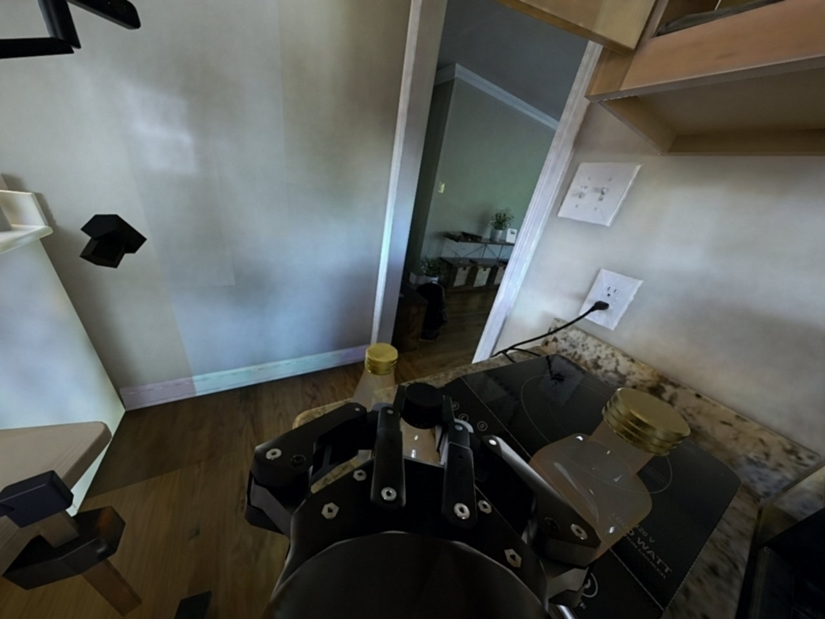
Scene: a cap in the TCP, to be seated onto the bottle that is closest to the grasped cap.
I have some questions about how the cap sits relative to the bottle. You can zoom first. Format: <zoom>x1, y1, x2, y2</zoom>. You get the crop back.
<zoom>360, 370, 460, 470</zoom>
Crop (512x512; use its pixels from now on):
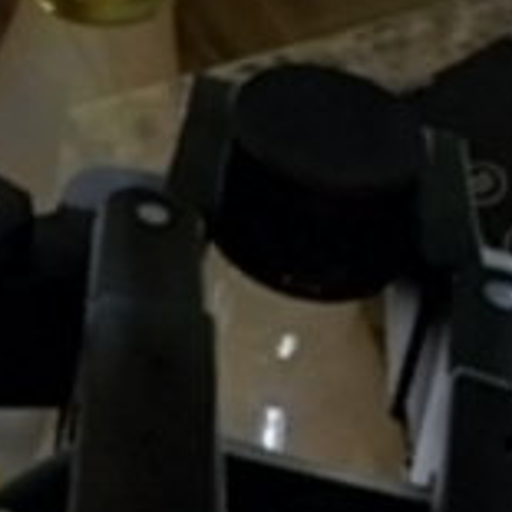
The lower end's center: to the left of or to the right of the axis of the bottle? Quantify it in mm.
1.7 mm right
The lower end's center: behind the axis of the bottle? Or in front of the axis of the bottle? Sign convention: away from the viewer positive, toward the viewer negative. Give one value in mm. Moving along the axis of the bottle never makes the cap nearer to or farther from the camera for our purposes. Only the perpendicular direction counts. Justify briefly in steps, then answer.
Lower end at [304, 227], bottle at [292, 226]
Gap along the axis ≈ 4.6 mm
Pushed straight on, it lands at [298, 249]
Its miss has a component of 19.4 px toward the viewer
Scale that way ≈ 5.56 px/mm
Offset = 19.4 / 5.56 = 3.5 mm
=> -3.5
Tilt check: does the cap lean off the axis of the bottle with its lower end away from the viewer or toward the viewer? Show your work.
Lower end at [304, 227]
10 mm back along its center line: [318, 168]
If it were straight, that would be at [317, 178]
The difference has a component of 10.9 px away from the viewer
At about 5.45 px/mm, that's 10.9 / 5.45 = 2.0 mm
Its top leans asin(2.0 / 10) = 12° that way, so its lower end points toward the viewer
=> toward
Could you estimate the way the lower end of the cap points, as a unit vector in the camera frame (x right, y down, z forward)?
[-0.20, 0.95, 0.25]
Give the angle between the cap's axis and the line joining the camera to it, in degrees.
53
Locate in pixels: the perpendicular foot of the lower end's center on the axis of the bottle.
[298, 205]
